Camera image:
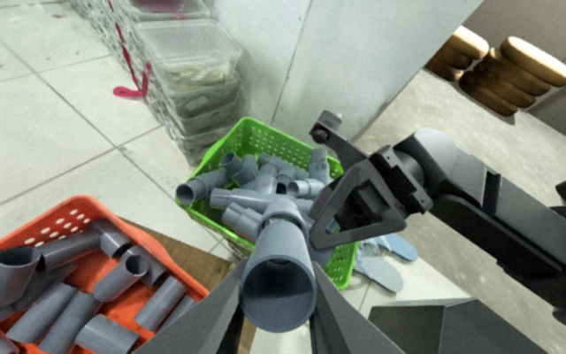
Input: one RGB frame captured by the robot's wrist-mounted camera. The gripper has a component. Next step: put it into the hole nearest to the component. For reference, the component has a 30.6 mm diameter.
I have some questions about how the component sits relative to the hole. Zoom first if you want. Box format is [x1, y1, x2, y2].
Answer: [230, 210, 360, 340]
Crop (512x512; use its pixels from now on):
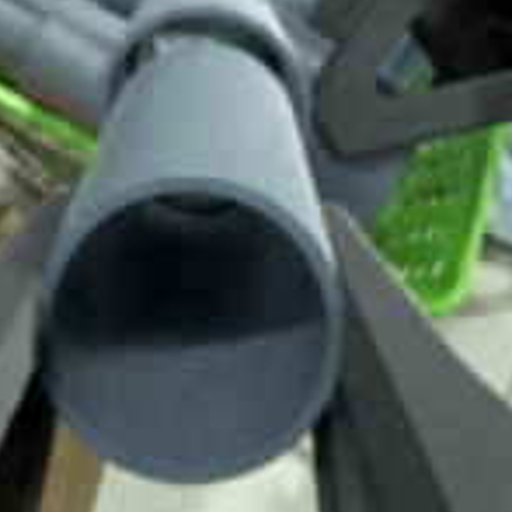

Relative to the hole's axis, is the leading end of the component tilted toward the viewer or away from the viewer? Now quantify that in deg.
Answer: toward, 1.3°

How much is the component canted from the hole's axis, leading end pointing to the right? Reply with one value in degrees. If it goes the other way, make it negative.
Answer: 0.9

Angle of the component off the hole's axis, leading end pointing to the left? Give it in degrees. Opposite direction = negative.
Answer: -0.9

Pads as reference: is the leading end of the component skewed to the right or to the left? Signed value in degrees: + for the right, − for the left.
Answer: 1.1

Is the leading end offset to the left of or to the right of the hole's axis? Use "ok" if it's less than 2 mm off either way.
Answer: ok

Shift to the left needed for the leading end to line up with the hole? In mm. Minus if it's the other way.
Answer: 0.1

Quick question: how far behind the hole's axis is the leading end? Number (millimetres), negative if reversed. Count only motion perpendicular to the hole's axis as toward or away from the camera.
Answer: 1.5

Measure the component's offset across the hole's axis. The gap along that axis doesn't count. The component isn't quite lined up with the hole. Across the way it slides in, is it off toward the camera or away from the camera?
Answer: away

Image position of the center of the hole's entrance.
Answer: (202, 112)

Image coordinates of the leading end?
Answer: (202, 134)

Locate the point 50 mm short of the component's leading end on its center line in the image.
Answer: (191, 295)

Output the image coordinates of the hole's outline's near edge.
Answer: (205, 17)

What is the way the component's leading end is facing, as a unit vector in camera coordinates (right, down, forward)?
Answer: [0.02, -0.01, 1.00]

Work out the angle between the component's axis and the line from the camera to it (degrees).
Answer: 18.7°

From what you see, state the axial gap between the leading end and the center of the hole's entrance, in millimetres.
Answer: 7.1 mm

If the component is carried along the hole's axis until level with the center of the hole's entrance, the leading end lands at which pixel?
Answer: (203, 121)
